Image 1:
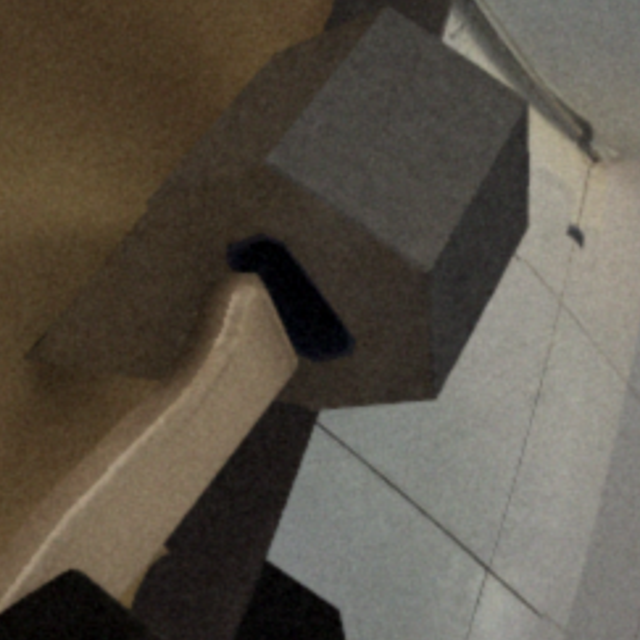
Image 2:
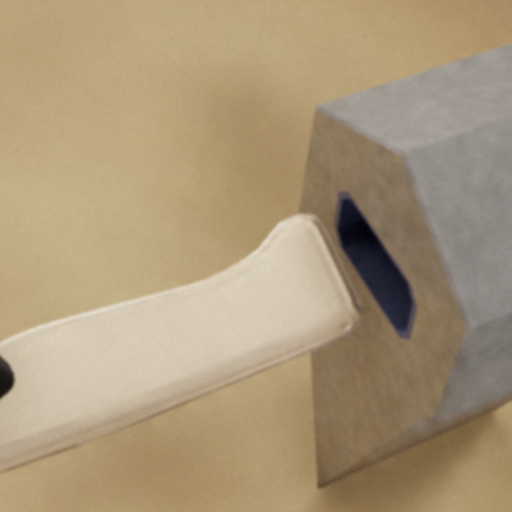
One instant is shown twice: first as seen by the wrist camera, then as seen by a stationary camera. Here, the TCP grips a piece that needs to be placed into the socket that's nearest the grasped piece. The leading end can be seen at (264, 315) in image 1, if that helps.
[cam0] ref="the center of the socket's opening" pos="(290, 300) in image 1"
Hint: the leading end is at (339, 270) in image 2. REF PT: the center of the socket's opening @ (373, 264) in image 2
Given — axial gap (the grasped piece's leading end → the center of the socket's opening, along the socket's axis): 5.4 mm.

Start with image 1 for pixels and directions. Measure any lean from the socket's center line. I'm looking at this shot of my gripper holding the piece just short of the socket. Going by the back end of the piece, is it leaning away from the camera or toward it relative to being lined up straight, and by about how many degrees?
Away from the camera, 2°
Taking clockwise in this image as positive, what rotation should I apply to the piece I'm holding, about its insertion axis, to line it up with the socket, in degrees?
-17°
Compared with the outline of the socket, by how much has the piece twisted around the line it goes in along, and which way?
Clockwise, 17°.
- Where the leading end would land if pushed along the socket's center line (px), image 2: (367, 259)
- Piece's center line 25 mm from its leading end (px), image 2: (200, 323)
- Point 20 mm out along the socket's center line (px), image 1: (230, 387)
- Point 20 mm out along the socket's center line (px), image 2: (267, 305)
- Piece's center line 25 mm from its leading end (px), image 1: (174, 424)
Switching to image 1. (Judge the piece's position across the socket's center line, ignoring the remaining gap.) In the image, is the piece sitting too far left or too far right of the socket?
Left
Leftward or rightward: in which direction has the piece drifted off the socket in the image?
Leftward
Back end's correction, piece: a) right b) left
a
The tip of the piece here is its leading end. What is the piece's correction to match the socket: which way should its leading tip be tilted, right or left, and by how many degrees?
Left, 4 degrees
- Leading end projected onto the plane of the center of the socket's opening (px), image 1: (280, 292)
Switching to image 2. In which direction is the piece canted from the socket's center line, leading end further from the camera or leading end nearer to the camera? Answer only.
Nearer
